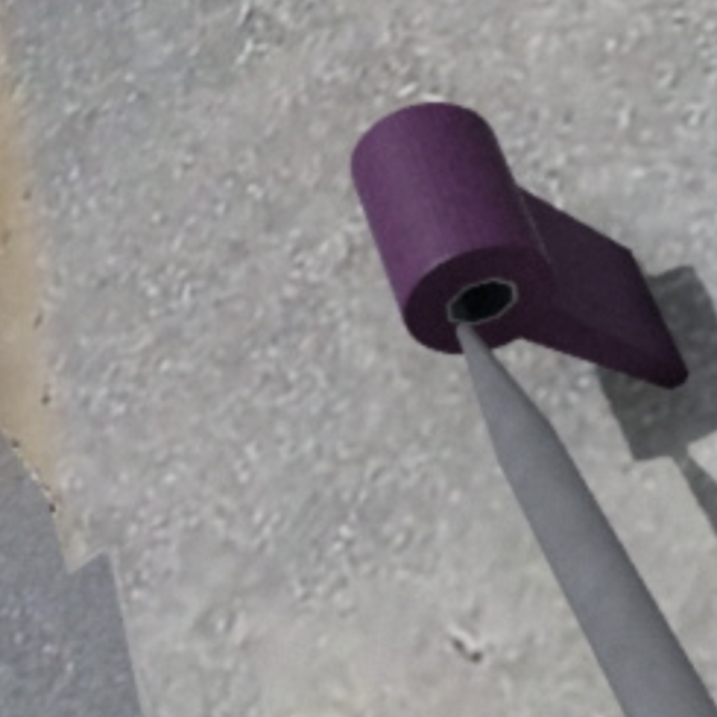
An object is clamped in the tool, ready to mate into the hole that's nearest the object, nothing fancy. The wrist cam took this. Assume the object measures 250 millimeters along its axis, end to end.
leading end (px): (463, 329)
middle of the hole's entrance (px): (482, 302)
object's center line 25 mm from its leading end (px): (525, 444)
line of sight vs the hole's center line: 50°
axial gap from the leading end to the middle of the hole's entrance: 1.4 mm
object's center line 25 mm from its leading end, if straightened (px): (519, 475)
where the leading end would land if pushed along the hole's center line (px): (460, 321)
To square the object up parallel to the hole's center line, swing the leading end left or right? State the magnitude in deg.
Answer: right, 5°
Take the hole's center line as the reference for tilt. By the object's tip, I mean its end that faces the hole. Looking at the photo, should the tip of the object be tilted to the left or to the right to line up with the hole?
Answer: To the right.
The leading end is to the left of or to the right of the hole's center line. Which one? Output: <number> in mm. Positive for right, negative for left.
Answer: -3.5
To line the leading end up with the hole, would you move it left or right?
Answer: right
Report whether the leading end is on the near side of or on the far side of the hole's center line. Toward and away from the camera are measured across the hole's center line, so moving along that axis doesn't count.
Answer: far side
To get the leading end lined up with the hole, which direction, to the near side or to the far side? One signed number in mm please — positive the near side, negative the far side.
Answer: 2.3
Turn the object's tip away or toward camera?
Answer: toward
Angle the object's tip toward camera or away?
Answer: toward
